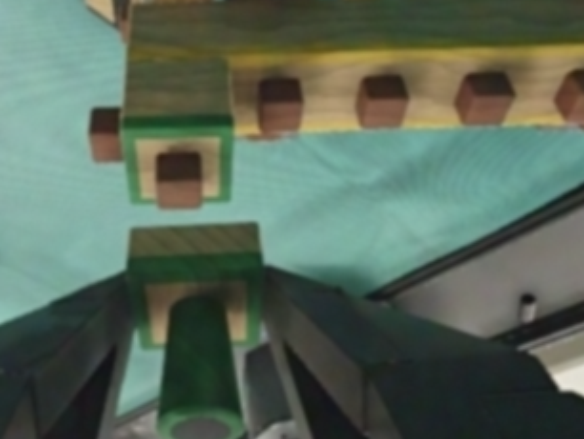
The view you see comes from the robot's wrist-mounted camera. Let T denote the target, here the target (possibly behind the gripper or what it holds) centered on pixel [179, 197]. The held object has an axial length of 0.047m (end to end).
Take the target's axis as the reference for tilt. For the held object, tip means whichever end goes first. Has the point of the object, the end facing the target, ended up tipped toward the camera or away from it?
Away from it
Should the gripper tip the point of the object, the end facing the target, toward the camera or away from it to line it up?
Toward the camera
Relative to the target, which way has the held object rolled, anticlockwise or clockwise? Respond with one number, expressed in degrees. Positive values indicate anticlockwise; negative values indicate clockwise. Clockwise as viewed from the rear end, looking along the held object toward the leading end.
1.6
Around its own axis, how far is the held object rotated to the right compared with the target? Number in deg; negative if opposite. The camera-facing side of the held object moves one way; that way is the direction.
-1.6
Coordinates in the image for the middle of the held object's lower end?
(196, 265)
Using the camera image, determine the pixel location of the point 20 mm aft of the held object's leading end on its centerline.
(198, 327)
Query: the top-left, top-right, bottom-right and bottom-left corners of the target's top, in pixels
(155, 181), (201, 180), (201, 212), (158, 213)
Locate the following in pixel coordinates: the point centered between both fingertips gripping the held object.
(197, 277)
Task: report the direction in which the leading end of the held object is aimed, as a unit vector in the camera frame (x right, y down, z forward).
[0.00, -0.75, 0.66]
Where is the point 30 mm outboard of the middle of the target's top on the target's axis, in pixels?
(179, 283)
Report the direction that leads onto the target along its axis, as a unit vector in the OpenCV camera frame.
[-0.01, -0.80, 0.60]
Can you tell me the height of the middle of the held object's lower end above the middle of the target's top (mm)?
24.3
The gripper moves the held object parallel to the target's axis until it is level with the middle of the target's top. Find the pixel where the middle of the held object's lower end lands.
(194, 196)
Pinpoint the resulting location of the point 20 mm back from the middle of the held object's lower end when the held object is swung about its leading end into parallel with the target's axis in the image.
(198, 331)
